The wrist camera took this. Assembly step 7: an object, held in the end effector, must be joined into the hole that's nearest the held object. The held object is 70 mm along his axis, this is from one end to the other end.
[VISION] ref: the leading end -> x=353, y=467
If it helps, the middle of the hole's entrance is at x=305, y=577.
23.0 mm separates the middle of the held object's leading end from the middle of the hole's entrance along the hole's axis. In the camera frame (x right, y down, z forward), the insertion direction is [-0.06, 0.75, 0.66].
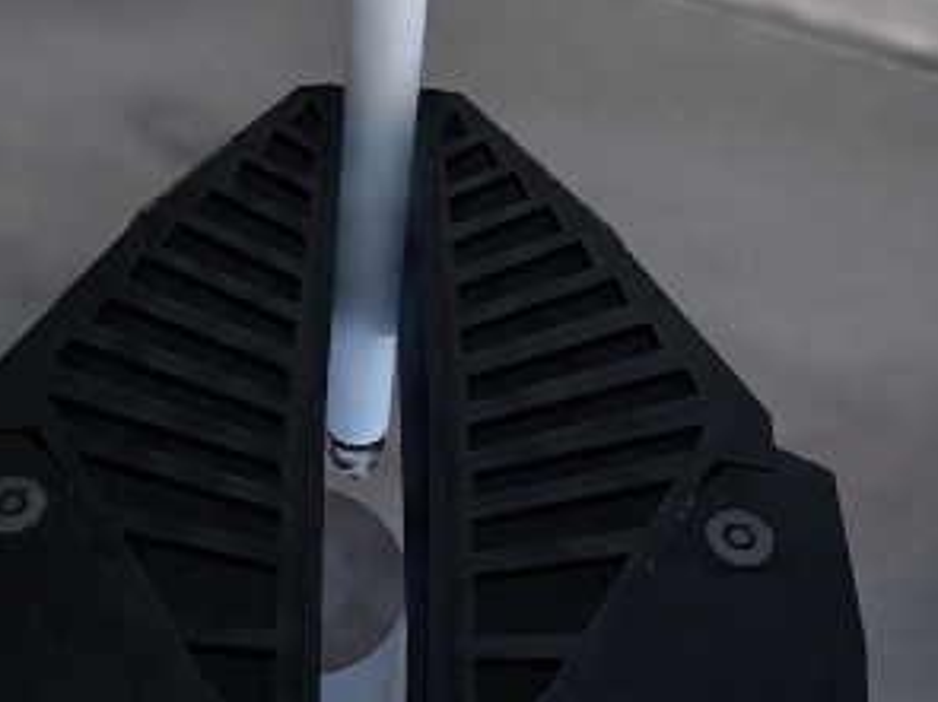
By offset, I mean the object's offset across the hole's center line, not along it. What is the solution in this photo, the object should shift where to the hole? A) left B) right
A

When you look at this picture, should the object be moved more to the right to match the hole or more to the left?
left

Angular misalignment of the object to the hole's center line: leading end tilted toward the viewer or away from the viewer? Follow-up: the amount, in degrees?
Toward, 8.2°

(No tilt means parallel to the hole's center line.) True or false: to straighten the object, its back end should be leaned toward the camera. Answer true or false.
true

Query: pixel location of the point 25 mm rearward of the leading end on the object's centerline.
x=366, y=294

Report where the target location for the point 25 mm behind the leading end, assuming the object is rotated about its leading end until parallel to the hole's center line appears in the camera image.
x=368, y=323

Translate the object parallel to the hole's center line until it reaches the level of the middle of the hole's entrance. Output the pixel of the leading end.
x=340, y=578
